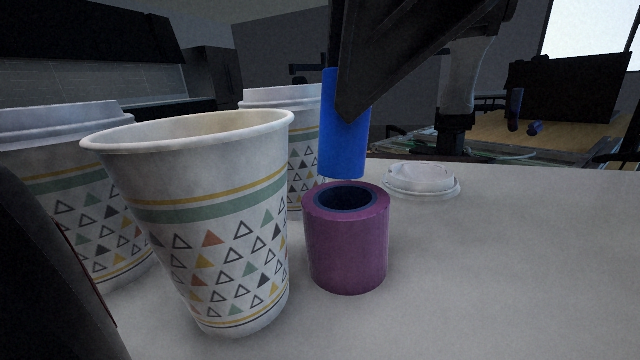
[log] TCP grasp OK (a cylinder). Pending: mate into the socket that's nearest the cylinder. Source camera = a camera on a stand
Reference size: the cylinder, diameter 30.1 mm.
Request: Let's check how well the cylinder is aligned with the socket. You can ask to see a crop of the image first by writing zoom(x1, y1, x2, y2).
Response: zoom(260, 80, 410, 230)
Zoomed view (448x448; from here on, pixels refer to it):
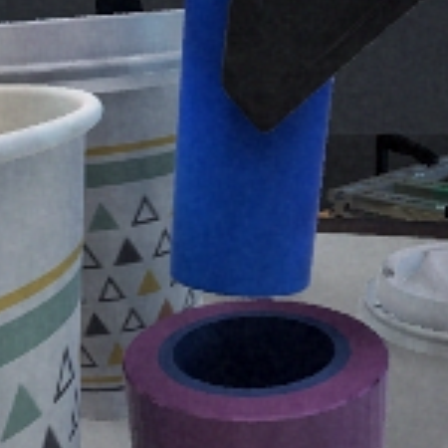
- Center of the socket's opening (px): [252, 348]
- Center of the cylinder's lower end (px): [239, 278]
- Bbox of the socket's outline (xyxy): [172, 316, 334, 388]
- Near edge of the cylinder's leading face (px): [240, 298]
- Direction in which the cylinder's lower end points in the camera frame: [-0.06, 0.96, 0.29]
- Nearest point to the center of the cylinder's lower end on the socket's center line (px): [250, 276]

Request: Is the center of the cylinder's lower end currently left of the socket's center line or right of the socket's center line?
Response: Left

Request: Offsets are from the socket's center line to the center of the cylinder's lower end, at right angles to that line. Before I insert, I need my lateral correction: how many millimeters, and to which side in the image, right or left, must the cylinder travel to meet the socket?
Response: 2.4 mm, right

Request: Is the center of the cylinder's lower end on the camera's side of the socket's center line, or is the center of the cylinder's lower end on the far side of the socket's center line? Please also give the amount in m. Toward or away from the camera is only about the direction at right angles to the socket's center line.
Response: 0.0008 m to the camera's side

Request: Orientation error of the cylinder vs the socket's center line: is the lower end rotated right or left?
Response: Left

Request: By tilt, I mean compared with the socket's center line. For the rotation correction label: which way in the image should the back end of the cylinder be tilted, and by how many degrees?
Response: Left, 7°

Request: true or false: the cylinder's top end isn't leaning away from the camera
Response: false

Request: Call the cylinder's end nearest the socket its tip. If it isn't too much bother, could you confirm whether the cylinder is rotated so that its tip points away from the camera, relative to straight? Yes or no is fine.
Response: No
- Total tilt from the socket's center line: 9 degrees
